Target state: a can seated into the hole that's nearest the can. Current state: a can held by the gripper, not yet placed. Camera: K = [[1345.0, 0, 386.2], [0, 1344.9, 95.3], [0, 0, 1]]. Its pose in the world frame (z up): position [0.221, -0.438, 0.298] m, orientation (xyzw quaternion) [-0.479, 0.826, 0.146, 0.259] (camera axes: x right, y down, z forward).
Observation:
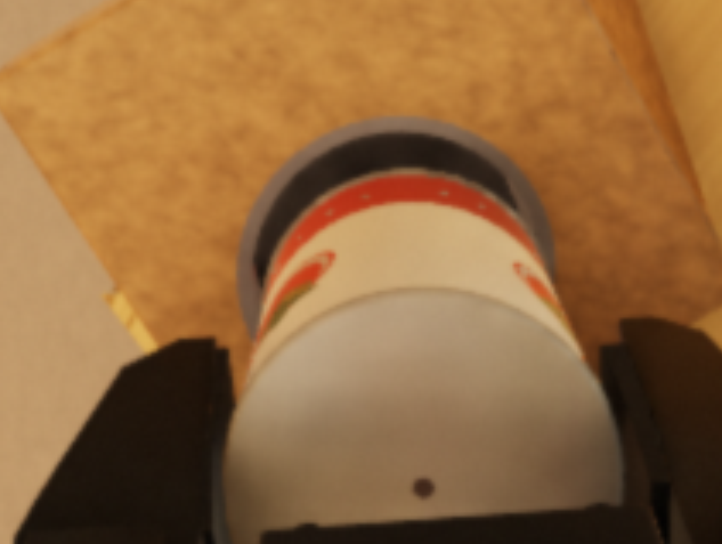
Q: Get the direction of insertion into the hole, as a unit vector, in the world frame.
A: [0.47, 0.46, -0.75]

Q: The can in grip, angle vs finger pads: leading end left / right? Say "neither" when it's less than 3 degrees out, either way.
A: neither

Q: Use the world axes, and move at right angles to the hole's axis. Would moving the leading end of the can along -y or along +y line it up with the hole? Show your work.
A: Move right ≈ 0.3 mm, along [-0.11, -0.82, -0.57]
Move farther from the camera ≈ -3.2 mm, along [-0.87, 0.35, -0.34]
y: 0.3 × -0.82 + -3.2 × 0.35 = -1.4 mm
So: -y

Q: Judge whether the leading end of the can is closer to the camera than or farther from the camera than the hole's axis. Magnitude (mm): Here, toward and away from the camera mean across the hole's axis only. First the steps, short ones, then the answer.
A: Leading end at (408, 311), hole at (397, 273)
Gap along the axis ≈ 9.9 mm
Pushed straight in, it lands at (402, 291)
Its miss has a component of 18.4 px farther from the camera
Scale that way ≈ 5.82 px/mm
Offset = 18.4 / 5.82 = 3.2 mm
So: 3.2 mm farther

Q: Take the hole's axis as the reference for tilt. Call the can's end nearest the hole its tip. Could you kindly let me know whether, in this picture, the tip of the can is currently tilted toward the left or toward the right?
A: The tip is tilted toward the right.

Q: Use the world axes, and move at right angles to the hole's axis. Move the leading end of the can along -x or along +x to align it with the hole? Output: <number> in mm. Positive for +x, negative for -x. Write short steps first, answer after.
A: Move right ≈ 0.3 mm, along [-0.11, -0.82, -0.57]
Move farther from the camera ≈ -3.2 mm, along [-0.87, 0.35, -0.34]
x: 0.3 × -0.11 + -3.2 × -0.87 = 2.8 mm
So: +2.8
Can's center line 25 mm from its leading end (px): (413, 372)
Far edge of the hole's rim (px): (439, 401)
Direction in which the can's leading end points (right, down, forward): [-0.01, -0.18, 0.98]
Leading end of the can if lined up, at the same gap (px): (404, 292)
